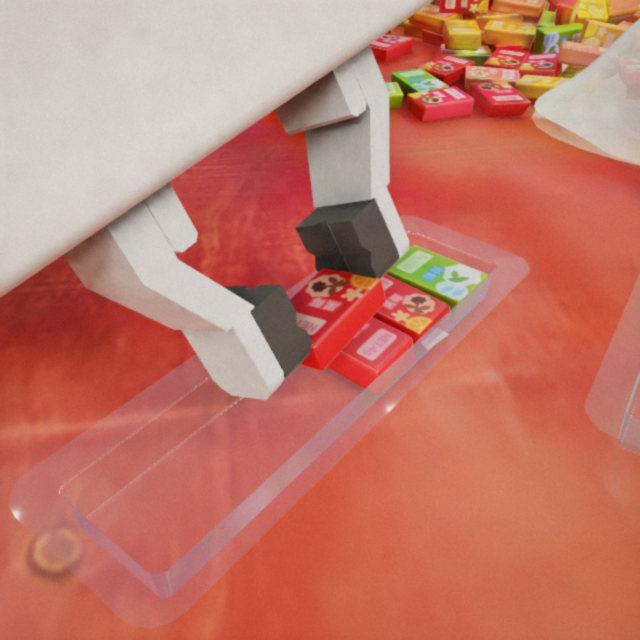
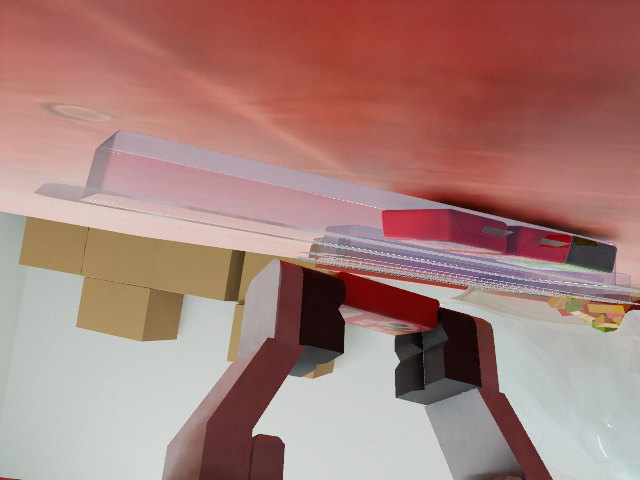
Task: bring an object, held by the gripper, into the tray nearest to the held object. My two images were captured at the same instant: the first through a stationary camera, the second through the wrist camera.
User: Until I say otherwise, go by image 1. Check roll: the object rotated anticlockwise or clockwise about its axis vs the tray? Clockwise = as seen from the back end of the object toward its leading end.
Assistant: Anticlockwise
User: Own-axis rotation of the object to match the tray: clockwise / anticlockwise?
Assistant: Clockwise
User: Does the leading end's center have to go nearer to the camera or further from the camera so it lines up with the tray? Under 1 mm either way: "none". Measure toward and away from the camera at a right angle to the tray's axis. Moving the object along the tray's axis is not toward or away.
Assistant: none
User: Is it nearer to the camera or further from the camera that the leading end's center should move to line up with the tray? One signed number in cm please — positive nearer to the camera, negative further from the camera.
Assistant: 0.0
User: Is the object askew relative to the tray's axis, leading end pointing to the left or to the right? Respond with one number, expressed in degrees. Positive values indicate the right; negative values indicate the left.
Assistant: 14.9
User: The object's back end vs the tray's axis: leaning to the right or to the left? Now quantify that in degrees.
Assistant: 14.9 degrees left
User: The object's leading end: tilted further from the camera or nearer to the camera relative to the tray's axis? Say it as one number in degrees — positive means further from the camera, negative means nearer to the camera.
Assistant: -2.2
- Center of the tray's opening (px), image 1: (318, 356)
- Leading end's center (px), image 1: (327, 328)
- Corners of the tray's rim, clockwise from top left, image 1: (56, 490), (410, 230), (498, 265), (157, 580)
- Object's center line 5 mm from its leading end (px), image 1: (321, 310)
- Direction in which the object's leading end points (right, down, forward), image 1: [0.25, 0.78, 0.58]
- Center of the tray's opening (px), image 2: (379, 249)
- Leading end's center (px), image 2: (372, 290)
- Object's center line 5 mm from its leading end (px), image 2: (369, 312)
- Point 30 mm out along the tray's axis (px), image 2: (359, 387)
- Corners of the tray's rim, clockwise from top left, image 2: (79, 200), (101, 193), (621, 289), (531, 280)
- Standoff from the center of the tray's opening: 0.9 cm
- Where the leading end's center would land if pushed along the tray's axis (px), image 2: (378, 249)
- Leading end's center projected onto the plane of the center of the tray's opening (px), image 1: (326, 358)
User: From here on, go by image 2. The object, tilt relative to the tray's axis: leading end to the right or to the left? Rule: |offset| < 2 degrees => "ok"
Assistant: ok
